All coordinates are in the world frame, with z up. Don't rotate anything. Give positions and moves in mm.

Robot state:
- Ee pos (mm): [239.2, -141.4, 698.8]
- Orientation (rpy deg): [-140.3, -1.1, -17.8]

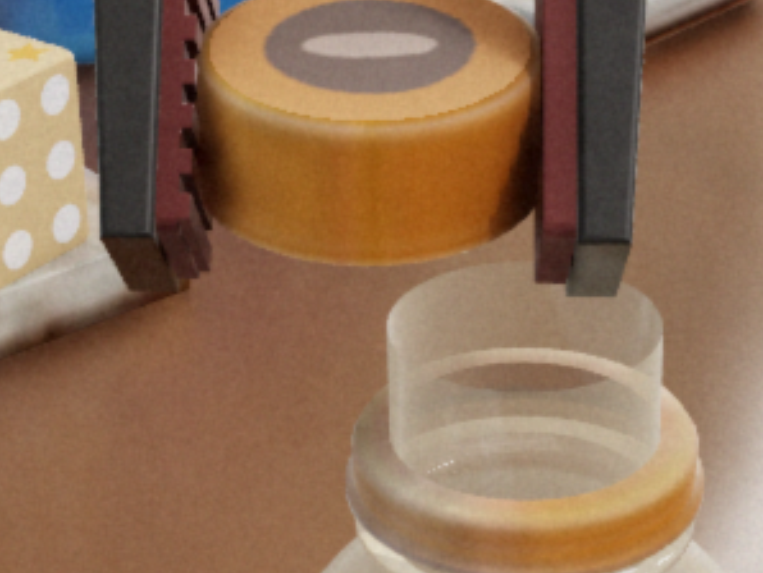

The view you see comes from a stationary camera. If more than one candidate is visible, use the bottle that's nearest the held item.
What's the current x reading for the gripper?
239.2 mm

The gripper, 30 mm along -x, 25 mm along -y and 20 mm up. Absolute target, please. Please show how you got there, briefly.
Now at [239.2, -141.4, 698.8]
Move by [-30.0, -25.0, 20.0]
x: 239.2 - 30.0 = 209.2
y: -141.4 - 25.0 = -166.4
z: 698.8 + 20.0 = 718.8
=> [209.2, -166.4, 718.8]
